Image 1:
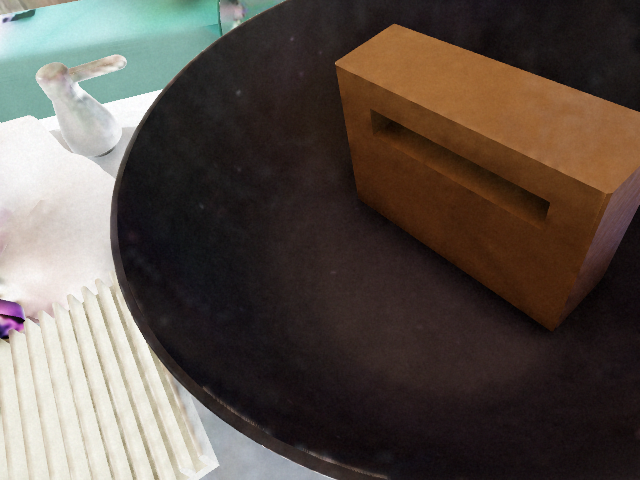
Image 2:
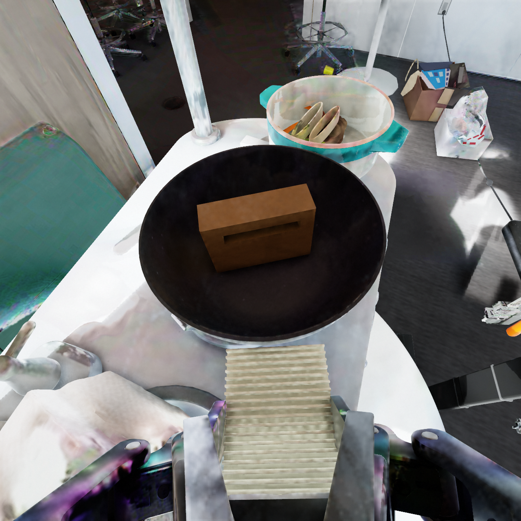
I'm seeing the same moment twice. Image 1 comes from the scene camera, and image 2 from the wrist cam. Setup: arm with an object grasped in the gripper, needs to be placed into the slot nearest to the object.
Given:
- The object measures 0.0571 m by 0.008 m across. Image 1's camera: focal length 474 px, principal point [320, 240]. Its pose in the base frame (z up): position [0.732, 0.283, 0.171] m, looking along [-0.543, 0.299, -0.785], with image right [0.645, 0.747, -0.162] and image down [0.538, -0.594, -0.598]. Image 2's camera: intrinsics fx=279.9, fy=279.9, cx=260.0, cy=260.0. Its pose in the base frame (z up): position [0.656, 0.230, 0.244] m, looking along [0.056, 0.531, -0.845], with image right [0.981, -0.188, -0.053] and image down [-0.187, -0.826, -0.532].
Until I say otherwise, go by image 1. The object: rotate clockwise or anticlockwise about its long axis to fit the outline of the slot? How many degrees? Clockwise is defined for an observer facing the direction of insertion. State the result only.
1.0° clockwise
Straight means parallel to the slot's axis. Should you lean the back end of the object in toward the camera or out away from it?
toward
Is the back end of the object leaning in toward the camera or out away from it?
away
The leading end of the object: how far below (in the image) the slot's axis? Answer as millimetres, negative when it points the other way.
-7.7
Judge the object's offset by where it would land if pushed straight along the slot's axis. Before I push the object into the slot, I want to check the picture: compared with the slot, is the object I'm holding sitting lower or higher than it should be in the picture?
higher
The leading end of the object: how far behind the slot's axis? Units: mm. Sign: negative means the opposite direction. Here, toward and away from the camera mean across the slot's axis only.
4.7
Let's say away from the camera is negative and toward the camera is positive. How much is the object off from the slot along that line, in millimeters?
-4.7 mm
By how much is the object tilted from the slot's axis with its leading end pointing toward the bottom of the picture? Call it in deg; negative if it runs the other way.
7.2
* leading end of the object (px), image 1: [166, 349]
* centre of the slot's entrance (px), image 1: [447, 163]
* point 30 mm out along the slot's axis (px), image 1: [369, 227]
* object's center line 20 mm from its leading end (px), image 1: [84, 399]
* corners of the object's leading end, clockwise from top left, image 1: [125, 261], [140, 278], [219, 465], [204, 454]
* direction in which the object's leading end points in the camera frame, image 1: [0.84, -0.51, 0.20]
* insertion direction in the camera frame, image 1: [0.75, -0.59, 0.30]
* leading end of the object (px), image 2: [274, 348]
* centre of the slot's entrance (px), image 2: [262, 232]
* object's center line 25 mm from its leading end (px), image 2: [277, 394]
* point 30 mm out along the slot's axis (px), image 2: [270, 265]
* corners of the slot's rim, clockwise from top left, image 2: [222, 236], [300, 220], [300, 229], [224, 244]
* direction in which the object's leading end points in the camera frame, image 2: [-0.03, -0.85, 0.52]
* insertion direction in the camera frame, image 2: [-0.19, -0.83, 0.53]
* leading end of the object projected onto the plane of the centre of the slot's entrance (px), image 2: [250, 234]
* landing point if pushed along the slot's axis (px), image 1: [422, 148]
